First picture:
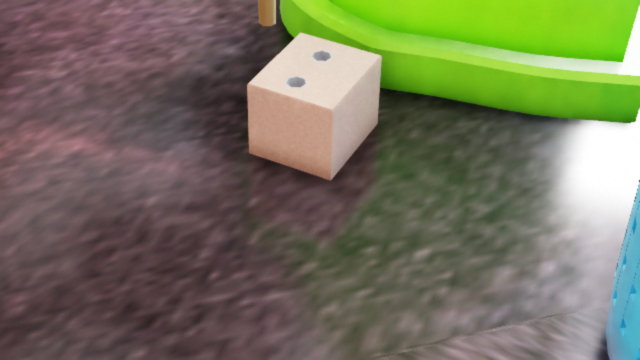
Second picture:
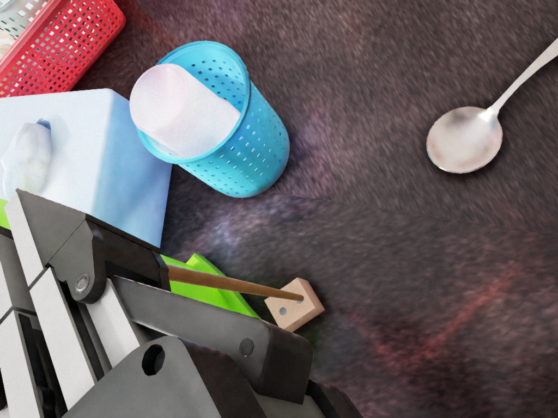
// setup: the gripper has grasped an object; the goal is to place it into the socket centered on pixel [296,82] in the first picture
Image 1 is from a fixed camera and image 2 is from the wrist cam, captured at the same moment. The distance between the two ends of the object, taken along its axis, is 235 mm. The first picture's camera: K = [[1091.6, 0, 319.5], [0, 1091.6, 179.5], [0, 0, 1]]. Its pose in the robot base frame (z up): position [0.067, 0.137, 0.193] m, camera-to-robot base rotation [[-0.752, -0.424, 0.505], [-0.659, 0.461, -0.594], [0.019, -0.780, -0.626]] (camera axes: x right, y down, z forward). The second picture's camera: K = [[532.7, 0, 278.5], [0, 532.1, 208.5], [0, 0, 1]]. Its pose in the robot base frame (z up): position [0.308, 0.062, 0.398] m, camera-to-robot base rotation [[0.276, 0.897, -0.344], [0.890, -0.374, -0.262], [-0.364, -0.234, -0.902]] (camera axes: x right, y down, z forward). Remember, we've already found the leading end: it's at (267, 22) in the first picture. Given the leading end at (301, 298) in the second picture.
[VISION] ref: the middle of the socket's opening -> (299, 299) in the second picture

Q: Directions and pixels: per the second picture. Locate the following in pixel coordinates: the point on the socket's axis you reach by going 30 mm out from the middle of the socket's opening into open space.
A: (285, 296)
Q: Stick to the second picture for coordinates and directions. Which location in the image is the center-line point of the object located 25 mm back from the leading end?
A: (288, 295)
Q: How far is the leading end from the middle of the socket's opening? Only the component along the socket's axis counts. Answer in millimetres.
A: 21.1 mm
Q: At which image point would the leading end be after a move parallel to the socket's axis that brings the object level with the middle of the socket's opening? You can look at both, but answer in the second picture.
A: (310, 300)
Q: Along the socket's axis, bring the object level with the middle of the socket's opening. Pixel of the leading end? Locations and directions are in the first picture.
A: (268, 88)
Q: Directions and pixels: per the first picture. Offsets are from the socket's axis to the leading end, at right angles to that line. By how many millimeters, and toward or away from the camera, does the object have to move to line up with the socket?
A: 3.3 mm away from the camera.
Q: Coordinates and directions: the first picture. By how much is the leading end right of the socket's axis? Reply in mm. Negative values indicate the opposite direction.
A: -7.7
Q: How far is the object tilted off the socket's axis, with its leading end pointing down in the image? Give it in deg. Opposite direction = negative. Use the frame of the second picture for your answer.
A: -1
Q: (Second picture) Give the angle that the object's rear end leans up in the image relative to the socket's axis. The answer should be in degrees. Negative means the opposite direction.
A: -1
